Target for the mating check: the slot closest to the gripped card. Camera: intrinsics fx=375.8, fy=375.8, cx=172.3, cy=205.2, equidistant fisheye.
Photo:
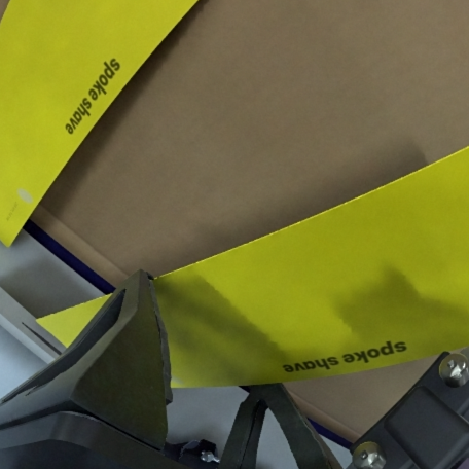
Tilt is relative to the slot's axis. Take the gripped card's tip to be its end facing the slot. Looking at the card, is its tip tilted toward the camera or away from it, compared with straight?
toward
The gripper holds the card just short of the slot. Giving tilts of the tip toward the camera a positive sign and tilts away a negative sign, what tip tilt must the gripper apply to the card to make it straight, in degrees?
-6°
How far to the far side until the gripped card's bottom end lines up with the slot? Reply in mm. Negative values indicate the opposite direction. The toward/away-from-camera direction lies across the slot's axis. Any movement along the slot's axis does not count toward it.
-4.2
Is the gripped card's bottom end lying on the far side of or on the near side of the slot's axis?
Far side
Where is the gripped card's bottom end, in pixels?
(76, 355)
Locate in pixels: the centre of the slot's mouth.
(63, 356)
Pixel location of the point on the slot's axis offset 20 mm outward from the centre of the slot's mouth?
(71, 356)
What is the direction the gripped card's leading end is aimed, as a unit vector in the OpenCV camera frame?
[-0.63, 0.37, 0.69]
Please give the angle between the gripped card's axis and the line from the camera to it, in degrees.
25°
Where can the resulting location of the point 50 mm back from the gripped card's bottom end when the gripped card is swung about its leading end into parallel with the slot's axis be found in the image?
(105, 353)
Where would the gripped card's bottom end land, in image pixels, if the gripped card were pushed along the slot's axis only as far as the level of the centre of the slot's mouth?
(68, 356)
